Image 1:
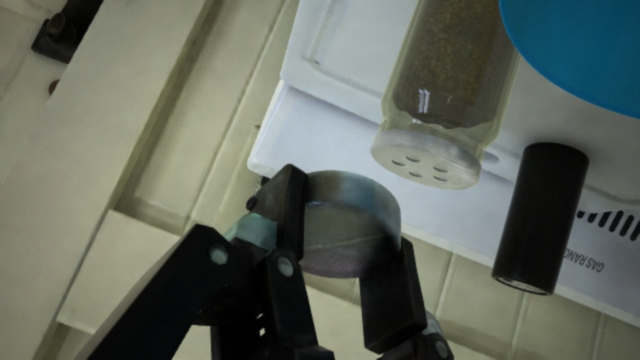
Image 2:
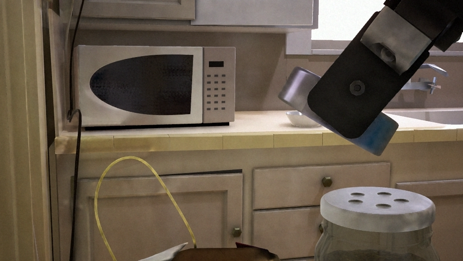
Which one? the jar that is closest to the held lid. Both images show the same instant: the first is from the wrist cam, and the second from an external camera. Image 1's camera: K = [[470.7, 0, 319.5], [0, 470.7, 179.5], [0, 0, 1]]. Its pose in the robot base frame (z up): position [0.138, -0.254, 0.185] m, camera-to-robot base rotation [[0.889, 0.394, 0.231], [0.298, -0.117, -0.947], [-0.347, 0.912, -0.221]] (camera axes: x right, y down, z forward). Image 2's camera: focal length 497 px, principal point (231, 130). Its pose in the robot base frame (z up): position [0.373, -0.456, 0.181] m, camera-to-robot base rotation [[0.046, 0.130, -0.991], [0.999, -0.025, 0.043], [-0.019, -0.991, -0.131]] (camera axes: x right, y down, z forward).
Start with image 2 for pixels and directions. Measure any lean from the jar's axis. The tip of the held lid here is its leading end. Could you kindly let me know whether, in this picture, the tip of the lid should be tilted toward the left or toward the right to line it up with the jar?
The tip should be tilted toward the right.
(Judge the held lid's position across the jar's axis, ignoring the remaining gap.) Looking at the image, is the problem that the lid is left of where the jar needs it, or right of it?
It's left of it.
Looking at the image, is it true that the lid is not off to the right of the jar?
Yes
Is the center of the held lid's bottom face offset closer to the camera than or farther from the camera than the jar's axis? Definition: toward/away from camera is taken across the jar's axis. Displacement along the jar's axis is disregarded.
Farther
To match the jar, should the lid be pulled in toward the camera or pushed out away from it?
Pulled in
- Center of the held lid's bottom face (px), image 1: (336, 212)
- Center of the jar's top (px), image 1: (421, 169)
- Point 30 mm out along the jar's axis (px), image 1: (394, 250)
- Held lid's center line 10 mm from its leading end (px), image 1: (334, 235)
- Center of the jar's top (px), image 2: (376, 199)
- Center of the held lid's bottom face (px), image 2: (327, 126)
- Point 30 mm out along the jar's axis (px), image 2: (378, 113)
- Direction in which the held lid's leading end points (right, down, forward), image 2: [-0.50, 0.86, 0.13]
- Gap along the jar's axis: 23.5 mm
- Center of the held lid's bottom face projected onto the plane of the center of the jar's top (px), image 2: (326, 186)
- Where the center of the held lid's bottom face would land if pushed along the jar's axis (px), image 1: (358, 152)
